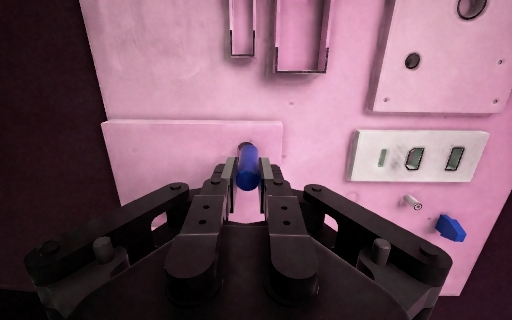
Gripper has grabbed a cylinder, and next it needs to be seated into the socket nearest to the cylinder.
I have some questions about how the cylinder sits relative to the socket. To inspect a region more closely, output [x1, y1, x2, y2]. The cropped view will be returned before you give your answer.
[200, 100, 300, 200]
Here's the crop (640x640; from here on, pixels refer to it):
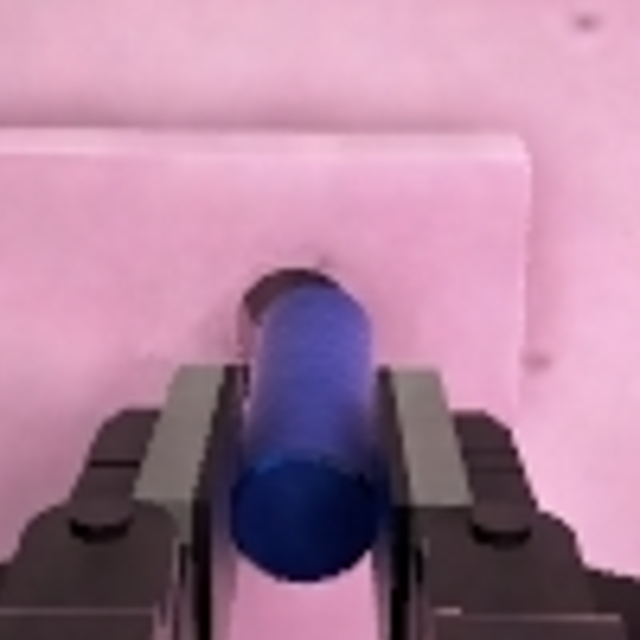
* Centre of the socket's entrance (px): x=296, y=327
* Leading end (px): x=315, y=337
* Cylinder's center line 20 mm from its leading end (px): x=311, y=401
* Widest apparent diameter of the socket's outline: 121 px
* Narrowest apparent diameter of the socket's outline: 113 px
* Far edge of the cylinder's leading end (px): x=310, y=391
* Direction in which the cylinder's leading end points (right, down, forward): [0.00, -0.41, 0.91]

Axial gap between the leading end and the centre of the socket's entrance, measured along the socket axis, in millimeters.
Can't tell exactly from this far: roughly 0 to 16 mm. A closer look would settle it.
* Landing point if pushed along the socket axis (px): x=316, y=328
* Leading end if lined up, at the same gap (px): x=294, y=336
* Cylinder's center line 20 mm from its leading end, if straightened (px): x=311, y=396
